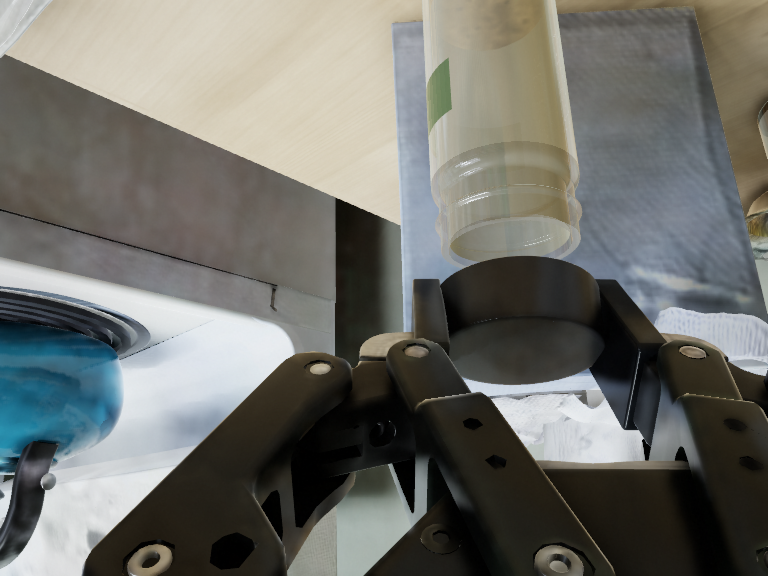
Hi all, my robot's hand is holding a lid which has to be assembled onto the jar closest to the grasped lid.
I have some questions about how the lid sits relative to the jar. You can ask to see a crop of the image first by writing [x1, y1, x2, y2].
[360, 180, 620, 440]
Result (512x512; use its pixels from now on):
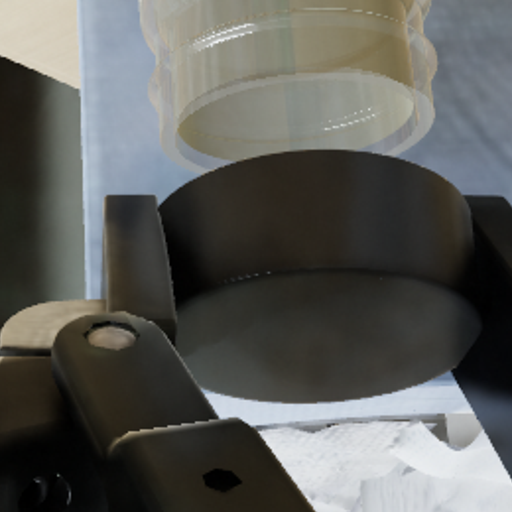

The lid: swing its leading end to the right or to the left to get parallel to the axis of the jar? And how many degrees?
1.0° left

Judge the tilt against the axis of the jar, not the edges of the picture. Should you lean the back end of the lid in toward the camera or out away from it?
away

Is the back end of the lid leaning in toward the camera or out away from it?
toward

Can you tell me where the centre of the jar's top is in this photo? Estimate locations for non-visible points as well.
[294, 133]

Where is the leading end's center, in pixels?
[305, 234]

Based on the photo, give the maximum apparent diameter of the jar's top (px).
276

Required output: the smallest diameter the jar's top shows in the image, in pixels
106

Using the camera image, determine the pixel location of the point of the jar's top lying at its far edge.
[299, 181]

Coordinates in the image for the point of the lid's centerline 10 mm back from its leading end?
[310, 303]

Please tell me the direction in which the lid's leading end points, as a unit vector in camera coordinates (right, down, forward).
[0.04, -0.86, 0.51]

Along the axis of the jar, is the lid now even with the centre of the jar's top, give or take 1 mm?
no

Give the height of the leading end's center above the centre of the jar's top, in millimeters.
14.5

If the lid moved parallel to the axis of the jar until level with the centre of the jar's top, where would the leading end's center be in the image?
[295, 132]

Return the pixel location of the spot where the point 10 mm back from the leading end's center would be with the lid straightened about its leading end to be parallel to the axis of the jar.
[312, 308]
